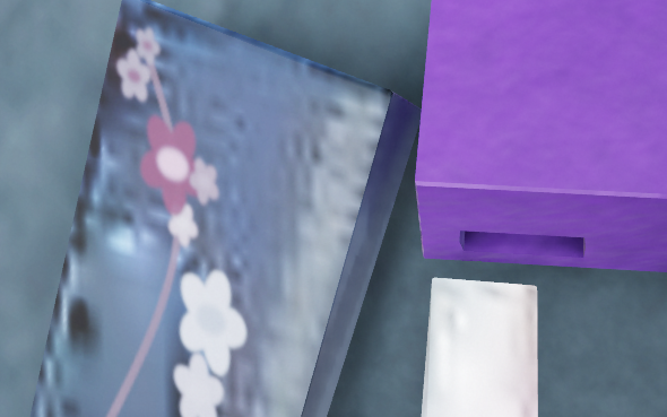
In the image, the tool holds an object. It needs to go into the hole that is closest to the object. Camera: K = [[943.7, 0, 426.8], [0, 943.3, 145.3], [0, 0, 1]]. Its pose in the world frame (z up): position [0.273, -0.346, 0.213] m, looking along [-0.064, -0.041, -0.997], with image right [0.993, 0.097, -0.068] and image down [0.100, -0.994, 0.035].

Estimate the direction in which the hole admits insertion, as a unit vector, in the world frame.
[-0.04, 0.86, -0.51]

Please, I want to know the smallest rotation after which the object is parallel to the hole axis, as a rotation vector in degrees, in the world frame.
[1, 0, -1]

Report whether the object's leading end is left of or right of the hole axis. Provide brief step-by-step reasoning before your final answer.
Leading end at (483, 287), hole at (522, 244)
Gap along the axis ≈ 6.8 mm
Pushed straight in, it lands at (485, 253)
Its miss has a component of 36.4 px left
Scale that way ≈ 5.3 px/mm
Offset = 36.4 / 5.3 = 6.9 mm
Answer: Left

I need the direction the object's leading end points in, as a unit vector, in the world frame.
[-0.05, 0.85, -0.52]

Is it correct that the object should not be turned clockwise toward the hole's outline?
Yes

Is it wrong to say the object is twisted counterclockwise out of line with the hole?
Yes

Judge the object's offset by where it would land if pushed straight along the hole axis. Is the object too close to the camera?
No.

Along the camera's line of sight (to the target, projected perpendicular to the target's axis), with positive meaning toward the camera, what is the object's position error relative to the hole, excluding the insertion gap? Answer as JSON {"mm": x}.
{"mm": -5.6}
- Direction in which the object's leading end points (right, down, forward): [0.07, -0.87, 0.48]
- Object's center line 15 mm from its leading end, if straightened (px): (480, 365)
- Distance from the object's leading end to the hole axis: 8.8 mm
